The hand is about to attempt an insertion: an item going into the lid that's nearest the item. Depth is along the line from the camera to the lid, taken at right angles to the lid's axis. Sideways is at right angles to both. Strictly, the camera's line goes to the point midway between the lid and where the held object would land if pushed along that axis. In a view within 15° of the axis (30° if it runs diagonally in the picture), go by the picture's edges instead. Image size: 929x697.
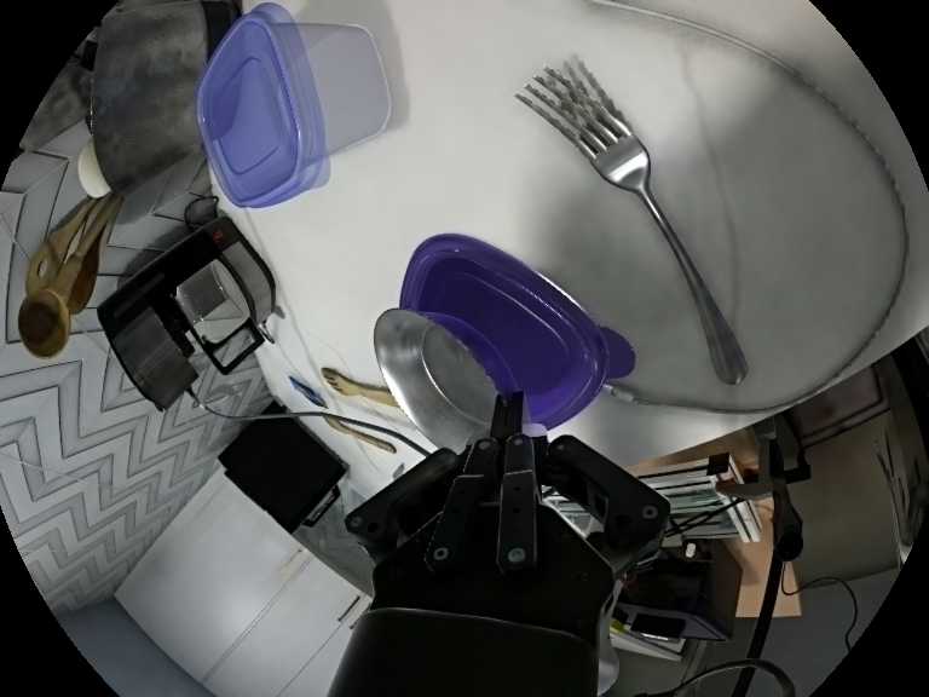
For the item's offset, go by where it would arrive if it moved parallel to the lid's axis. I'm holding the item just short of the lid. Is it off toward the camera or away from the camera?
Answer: It's off toward the camera.

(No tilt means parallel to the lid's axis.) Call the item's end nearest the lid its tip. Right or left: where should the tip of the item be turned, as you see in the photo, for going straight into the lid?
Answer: left

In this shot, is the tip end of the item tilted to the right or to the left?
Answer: It's tilted to the right.
